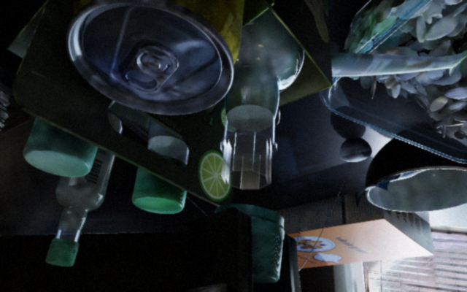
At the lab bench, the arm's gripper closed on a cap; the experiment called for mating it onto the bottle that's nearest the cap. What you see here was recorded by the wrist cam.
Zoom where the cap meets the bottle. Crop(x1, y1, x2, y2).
crop(180, 130, 310, 260)
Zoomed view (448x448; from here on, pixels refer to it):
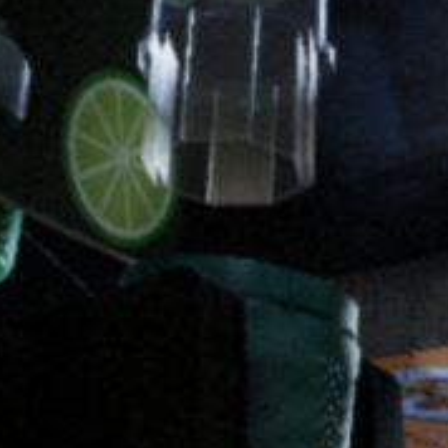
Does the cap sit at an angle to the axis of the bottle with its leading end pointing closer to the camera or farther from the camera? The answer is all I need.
closer
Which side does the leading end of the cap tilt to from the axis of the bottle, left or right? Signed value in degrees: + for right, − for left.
4.0
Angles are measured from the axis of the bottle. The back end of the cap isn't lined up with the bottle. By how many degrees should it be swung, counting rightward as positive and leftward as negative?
+4.0°
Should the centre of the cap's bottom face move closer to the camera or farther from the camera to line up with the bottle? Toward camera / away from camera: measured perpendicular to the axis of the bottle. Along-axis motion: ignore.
farther
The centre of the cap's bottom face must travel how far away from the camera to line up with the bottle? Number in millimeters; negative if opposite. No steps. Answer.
9.9
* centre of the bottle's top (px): [228, 172]
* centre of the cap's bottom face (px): [238, 296]
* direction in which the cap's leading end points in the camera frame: [0.15, -0.88, 0.46]
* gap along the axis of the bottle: 18.5 mm
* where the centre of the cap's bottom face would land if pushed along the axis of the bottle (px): [247, 137]
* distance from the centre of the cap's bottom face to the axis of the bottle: 10.1 mm
